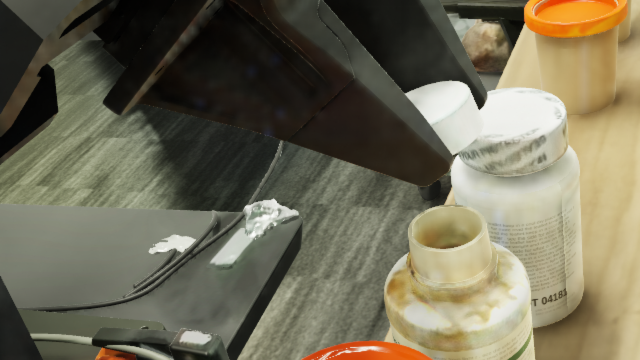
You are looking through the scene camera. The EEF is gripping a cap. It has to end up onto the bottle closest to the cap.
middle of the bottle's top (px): (446, 226)
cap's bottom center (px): (433, 141)
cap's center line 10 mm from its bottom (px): (420, 108)
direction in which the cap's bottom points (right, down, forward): [0.40, 0.83, 0.39]
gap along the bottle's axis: 28 mm
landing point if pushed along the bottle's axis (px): (446, 227)

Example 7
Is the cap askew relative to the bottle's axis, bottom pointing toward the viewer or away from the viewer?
toward

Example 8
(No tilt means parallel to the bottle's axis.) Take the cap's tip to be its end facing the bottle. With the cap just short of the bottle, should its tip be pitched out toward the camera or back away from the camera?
Back away from the camera

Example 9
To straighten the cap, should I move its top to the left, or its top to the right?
Top to the right
